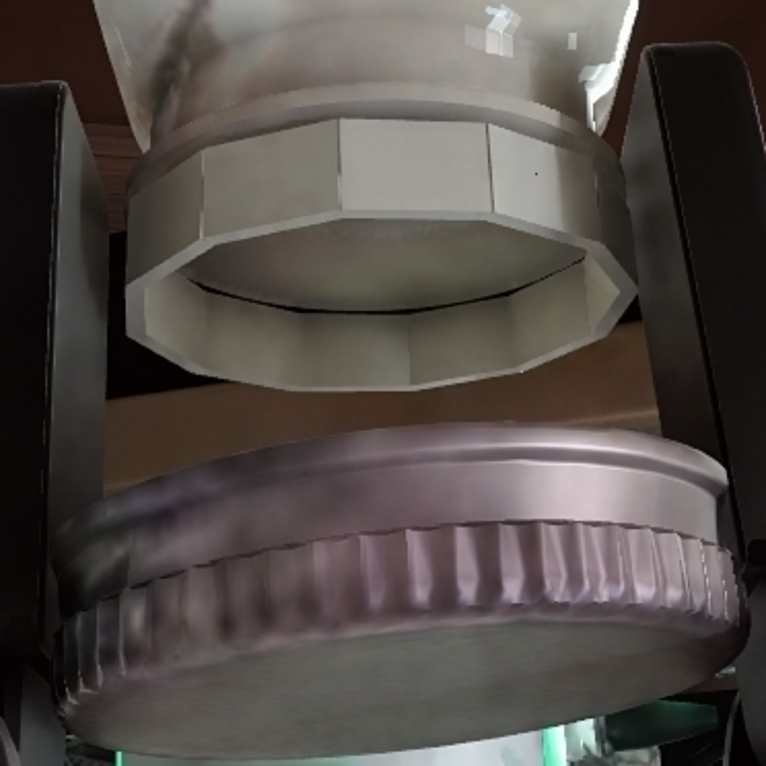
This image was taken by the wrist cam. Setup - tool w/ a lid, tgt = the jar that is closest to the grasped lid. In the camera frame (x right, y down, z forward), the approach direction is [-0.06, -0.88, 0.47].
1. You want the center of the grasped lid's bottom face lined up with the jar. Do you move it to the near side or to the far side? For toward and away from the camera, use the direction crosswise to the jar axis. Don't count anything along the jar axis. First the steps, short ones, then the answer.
Leading end at (394, 534), jar at (381, 313)
Gap along the axis ≈ 18.6 mm
Pushed straight on, it lands at (384, 267)
Its miss has a component of 45.1 px to the near side
Scale that way ≈ 5.04 px/mm
Offset = 45.1 / 5.04 = 8.9 mm
So: Far side
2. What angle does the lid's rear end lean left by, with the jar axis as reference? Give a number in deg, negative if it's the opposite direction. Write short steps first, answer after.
Leading end at (394, 534)
10 mm back along its center line: (410, 696)
If it were straight, that would be at (400, 697)
The difference has a component of 9.1 px right
At about 16.24 px/mm, that's 9.1 / 16.24 = 0.6 mm
Its rear end leans asin(0.6 / 10) = 3° that way, so its leading end points left
So: -3
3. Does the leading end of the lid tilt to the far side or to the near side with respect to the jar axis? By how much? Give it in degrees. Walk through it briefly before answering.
If it were straight, the lid would be seen about 77° from end-on
It's seen about 75° from end-on
Its rear end leans 77 - 75 = 2° to the near side, so its leading end points to the far side
So: 2° to the far side
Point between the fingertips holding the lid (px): (366, 102)
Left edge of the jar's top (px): (123, 324)
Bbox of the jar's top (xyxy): [123, 208, 634, 392]
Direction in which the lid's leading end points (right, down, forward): [-0.12, -0.86, 0.49]
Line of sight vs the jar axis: 69°
